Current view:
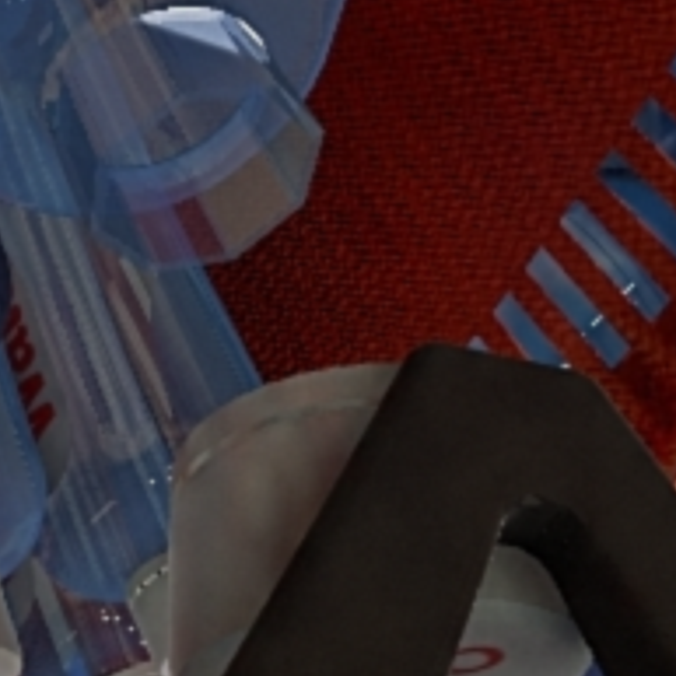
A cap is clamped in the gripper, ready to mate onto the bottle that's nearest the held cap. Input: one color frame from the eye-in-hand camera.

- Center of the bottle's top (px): (207, 183)
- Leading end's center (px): (365, 480)
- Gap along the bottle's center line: 37.4 mm
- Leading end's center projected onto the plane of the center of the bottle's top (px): (203, 188)
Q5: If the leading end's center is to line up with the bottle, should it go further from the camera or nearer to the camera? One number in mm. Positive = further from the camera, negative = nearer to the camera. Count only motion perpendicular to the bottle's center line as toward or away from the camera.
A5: -0.4
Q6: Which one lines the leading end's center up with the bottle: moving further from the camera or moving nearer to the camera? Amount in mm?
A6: 0.4 mm nearer
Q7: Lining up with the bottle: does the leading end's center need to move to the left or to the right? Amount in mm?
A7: 0.6 mm right
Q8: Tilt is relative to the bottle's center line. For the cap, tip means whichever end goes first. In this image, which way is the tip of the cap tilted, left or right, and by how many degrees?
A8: Right, 20 degrees
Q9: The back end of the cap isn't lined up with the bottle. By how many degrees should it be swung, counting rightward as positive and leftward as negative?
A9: +20°
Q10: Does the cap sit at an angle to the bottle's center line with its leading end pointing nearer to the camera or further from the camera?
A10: Further
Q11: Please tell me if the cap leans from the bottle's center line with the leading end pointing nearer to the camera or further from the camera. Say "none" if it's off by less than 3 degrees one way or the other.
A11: Further
